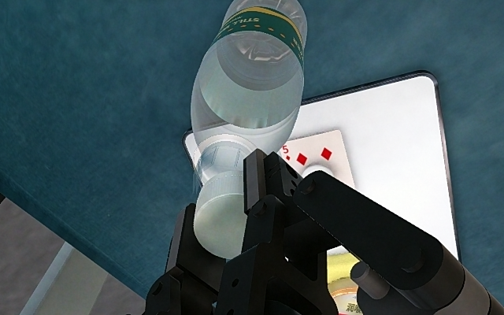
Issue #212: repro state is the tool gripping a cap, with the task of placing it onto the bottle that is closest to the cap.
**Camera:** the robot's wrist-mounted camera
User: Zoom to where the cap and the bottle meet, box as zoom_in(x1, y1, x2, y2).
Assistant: zoom_in(140, 110, 310, 280)
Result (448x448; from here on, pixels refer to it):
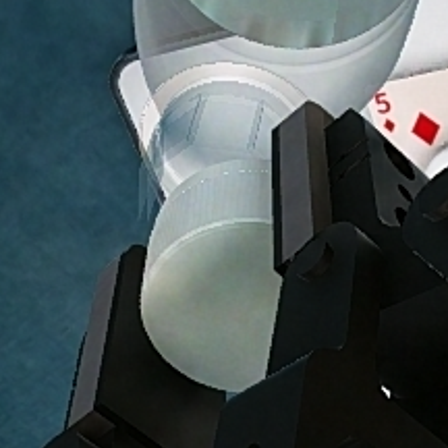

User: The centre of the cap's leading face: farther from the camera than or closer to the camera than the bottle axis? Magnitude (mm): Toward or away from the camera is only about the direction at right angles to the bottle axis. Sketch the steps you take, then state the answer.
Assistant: Leading end at [254, 243], bottle at [216, 207]
Gap along the axis ≈ 4.3 mm
Pushed straight on, it lands at [258, 225]
Its miss has a component of 8.8 px farther from the camera
Scale that way ≈ 5.2 px/mm
Offset = 8.8 / 5.2 = 1.7 mm
Final answer: 1.7 mm farther

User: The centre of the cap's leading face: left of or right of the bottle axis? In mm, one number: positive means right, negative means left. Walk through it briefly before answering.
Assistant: Leading end at [254, 243], bottle at [216, 207]
Gap along the axis ≈ 4.3 mm
Pushed straight on, it lands at [258, 225]
Its miss has a component of 44.9 px right
Scale that way ≈ 6.53 px/mm
Offset = 44.9 / 6.53 = 6.9 mm
Final answer: 6.9

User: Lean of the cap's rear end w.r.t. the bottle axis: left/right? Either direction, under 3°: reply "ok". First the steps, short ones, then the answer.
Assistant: Leading end at [254, 243]
10 mm back along its center line: [252, 283]
If it were straight, that would be at [245, 285]
The difference has a component of 6.8 px right
At about 6.93 px/mm, that's 6.8 / 6.93 = 1.0 mm
Its rear end leans asin(1.0 / 10) = 6° that way, so its leading end points left
Final answer: right

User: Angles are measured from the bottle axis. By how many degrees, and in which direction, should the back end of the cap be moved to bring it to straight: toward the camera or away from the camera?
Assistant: 3°, away from the camera

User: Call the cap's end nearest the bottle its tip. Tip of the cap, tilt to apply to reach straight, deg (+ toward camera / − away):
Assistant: 3°

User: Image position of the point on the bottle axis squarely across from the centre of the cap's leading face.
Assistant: [211, 224]

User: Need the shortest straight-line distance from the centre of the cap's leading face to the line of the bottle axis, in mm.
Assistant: 7.1

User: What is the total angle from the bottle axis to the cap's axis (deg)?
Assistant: 6
